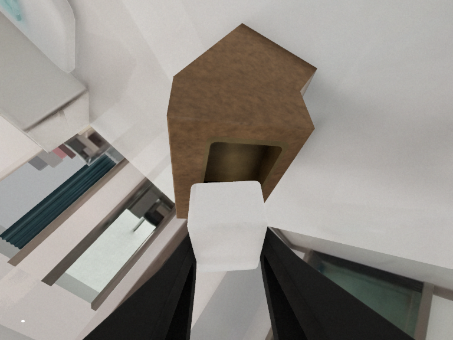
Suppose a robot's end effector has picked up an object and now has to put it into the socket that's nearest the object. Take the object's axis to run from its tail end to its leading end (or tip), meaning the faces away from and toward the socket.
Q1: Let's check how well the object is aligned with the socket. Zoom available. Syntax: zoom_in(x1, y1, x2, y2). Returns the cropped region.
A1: zoom_in(140, 80, 320, 260)
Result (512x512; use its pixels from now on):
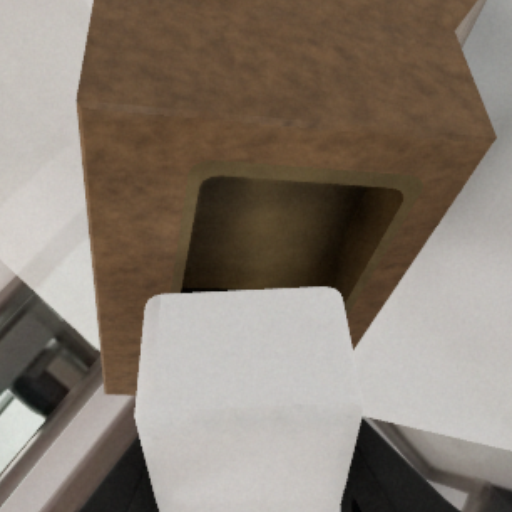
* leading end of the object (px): (243, 376)
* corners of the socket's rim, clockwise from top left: (193, 173), (409, 189), (323, 341), (173, 337)
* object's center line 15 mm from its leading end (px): (246, 448)
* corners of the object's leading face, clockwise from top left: (136, 290), (342, 281), (319, 436), (172, 443)
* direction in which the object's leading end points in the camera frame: [-0.04, -0.72, 0.69]
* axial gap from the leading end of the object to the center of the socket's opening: 17.6 mm
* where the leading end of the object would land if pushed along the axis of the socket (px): (239, 298)

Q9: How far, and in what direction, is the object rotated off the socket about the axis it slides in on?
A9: 10 degrees counterclockwise

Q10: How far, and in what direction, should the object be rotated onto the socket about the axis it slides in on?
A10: 10 degrees clockwise

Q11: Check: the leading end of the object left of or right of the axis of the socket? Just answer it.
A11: left

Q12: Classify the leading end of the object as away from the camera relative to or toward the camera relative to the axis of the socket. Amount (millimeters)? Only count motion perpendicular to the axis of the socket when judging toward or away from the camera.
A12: 8.0 mm away

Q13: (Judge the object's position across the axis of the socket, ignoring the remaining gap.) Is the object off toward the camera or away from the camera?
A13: away from the camera

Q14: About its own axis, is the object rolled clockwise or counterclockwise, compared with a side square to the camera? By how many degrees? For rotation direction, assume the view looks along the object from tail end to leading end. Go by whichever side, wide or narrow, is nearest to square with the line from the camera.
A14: 0 deg

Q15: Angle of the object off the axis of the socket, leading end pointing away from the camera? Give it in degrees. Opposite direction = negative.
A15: +9
